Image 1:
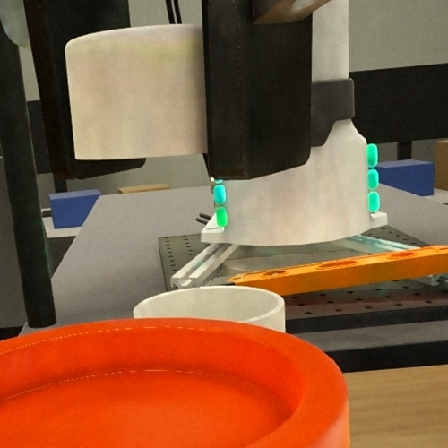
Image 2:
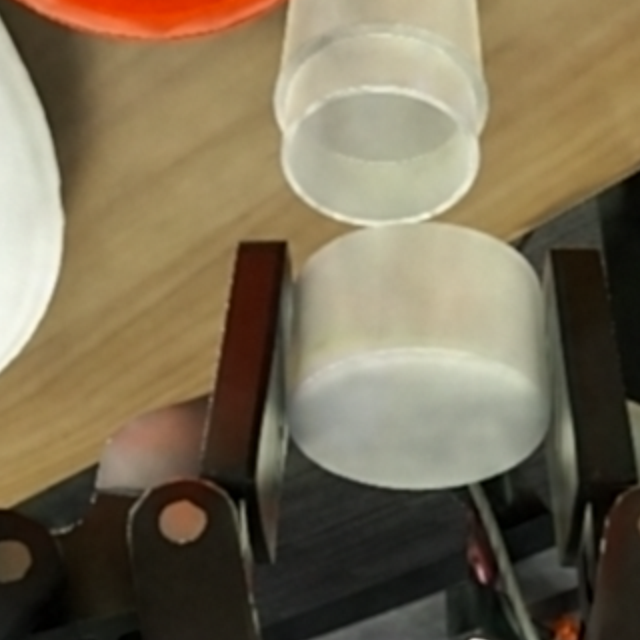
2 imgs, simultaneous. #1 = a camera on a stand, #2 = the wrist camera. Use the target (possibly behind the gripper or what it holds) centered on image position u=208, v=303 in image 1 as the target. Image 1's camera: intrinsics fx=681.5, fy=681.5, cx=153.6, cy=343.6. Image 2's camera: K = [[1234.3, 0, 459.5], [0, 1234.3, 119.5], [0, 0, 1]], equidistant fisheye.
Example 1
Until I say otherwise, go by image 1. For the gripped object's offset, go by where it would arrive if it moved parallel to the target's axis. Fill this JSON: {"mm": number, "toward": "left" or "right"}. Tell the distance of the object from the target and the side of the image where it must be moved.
{"mm": 6.3, "toward": "right"}

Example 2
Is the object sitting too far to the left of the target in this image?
Yes

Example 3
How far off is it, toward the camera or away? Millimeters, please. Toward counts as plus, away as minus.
-1.0 mm

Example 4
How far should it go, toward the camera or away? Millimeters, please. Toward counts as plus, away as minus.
+1.0 mm
